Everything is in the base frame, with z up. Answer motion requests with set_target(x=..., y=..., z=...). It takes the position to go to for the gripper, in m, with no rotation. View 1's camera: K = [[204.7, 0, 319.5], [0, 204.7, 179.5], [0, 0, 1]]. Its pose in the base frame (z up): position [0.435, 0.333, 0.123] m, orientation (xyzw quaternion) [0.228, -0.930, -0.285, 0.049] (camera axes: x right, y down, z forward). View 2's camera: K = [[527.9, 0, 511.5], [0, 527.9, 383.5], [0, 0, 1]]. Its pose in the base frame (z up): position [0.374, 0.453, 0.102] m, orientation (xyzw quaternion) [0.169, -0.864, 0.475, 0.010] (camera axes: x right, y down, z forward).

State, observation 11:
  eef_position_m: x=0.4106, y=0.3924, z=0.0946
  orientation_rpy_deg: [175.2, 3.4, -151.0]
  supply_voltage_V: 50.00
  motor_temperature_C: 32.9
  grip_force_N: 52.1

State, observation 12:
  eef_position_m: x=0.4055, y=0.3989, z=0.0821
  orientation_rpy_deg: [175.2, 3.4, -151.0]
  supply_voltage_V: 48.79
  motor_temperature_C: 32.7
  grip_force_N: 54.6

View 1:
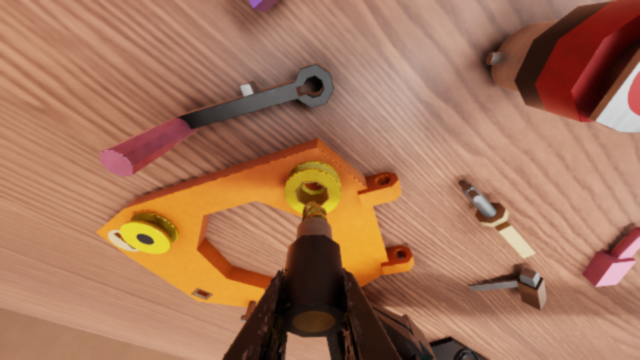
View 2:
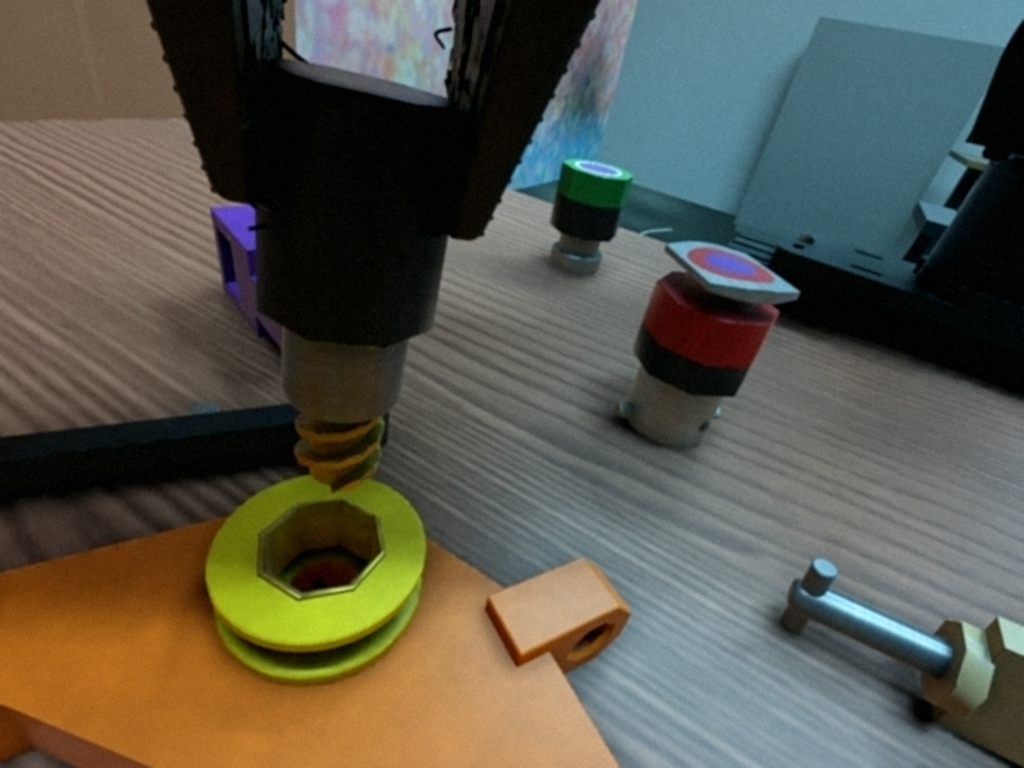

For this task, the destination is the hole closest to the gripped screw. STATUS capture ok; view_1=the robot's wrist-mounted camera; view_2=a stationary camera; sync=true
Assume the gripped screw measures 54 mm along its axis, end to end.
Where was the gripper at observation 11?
x=0.4106, y=0.3924, z=0.0946

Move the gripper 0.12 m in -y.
set_target(x=0.4055, y=0.2789, z=0.0821)

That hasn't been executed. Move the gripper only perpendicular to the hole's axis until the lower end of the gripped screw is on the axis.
set_target(x=0.4064, y=0.4019, z=0.0821)
